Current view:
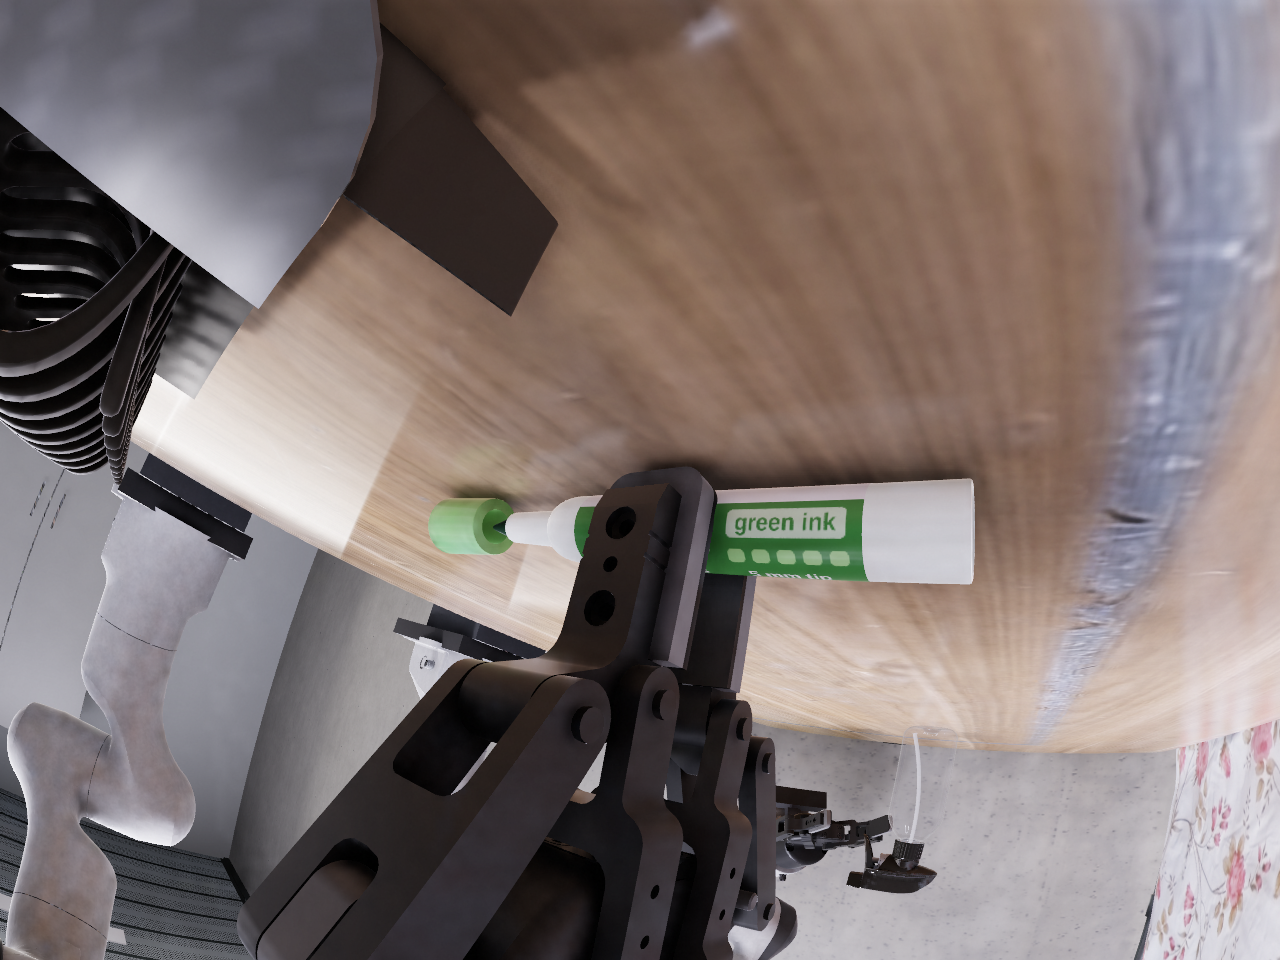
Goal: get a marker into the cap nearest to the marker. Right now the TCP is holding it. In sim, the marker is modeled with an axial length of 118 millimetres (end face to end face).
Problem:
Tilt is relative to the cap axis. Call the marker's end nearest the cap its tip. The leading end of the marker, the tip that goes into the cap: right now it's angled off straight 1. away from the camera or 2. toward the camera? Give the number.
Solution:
2

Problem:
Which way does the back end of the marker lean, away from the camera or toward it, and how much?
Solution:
Away from the camera, 3 degrees.
